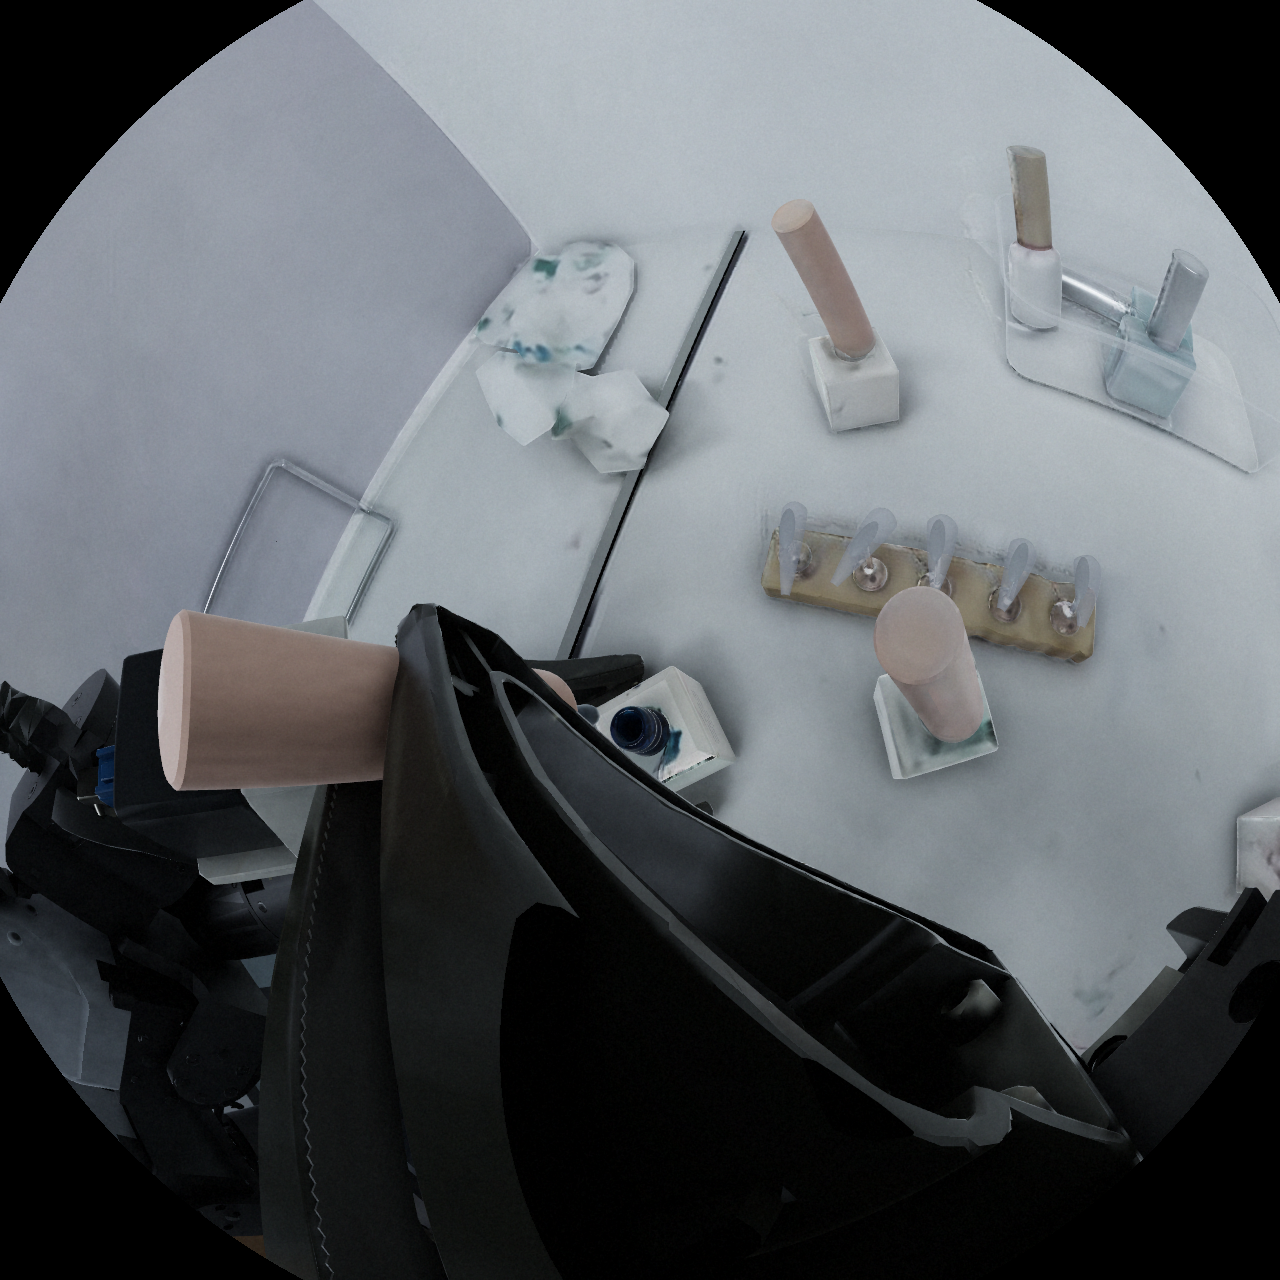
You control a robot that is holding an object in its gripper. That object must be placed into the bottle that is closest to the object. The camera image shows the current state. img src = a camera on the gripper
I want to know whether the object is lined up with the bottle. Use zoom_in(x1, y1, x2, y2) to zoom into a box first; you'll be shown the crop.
zoom_in(560, 630, 700, 770)
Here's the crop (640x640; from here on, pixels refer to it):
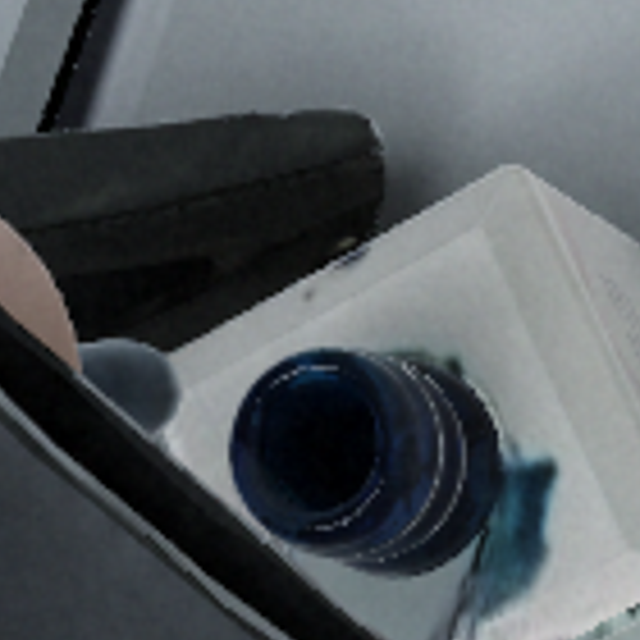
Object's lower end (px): [146, 392]
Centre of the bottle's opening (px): [312, 444]
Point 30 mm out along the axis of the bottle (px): [32, 366]
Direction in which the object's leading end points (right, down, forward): [0.28, 0.14, 0.95]
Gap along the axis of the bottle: 24.2 mm
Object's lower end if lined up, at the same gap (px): [97, 384]
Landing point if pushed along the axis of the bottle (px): [355, 451]
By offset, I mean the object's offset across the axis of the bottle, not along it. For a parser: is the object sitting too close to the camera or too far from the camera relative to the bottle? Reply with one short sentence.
It is too close to the camera.
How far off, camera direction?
2.7 mm too close to the camera.
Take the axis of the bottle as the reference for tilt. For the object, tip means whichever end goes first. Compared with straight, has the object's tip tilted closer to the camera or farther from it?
Farther from the camera.
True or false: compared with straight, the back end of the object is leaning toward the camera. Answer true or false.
true
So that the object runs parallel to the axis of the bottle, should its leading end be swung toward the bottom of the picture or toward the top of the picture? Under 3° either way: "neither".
Down
